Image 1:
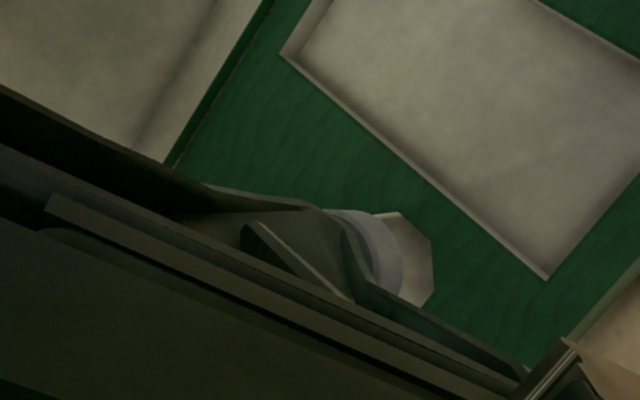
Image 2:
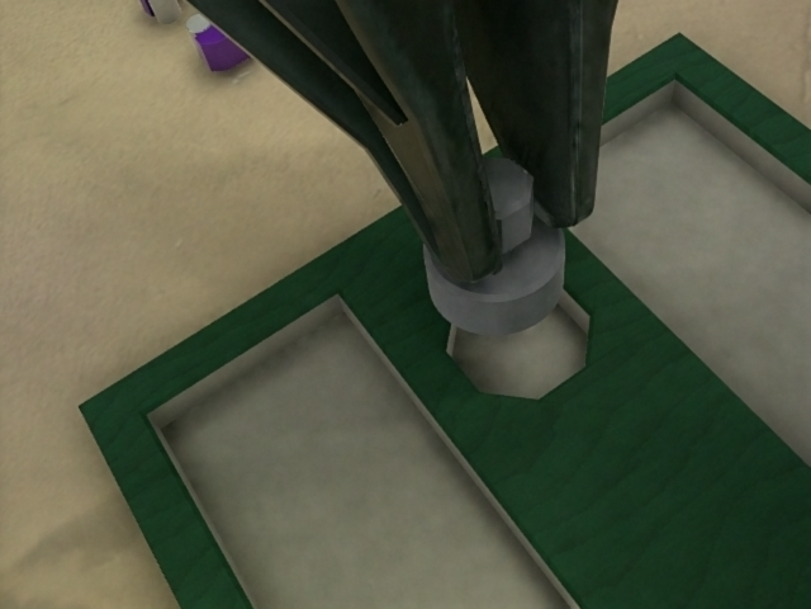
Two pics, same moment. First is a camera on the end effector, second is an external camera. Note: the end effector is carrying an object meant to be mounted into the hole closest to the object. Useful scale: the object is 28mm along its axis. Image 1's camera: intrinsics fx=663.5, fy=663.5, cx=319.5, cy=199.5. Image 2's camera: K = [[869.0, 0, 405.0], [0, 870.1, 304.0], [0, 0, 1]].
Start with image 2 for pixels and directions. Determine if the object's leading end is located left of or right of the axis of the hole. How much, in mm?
Left, 4.0 mm

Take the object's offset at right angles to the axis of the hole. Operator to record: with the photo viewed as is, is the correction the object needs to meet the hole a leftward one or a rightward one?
Rightward

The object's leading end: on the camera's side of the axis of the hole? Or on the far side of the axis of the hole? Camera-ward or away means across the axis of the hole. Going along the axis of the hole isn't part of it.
Far side

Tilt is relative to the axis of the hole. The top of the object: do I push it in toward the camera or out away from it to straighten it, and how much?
In toward the camera, 5 degrees

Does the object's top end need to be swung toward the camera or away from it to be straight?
The top end needs to be swung toward the camera.

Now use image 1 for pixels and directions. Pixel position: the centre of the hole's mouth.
[378, 270]

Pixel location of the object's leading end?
[354, 267]

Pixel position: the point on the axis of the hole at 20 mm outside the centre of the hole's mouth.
[335, 267]

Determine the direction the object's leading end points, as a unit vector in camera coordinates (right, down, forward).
[0.55, 0.04, 0.83]

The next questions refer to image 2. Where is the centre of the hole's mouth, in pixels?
[518, 331]

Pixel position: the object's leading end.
[495, 282]

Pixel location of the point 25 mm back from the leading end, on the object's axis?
[490, 195]

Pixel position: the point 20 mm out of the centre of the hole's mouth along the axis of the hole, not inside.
[516, 281]

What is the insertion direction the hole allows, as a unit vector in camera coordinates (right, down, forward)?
[0.12, 0.51, 0.85]

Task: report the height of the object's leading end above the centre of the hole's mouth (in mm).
18.5 mm

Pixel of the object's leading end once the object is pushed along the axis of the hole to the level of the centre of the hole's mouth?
[498, 328]

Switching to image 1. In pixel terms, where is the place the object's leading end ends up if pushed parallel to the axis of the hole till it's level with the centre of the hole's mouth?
[392, 270]

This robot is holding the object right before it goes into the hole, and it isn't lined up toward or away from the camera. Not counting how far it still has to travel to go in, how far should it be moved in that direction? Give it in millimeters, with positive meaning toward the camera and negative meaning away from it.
-4.1 mm

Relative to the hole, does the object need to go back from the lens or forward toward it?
Back from the lens, 4.1 mm.
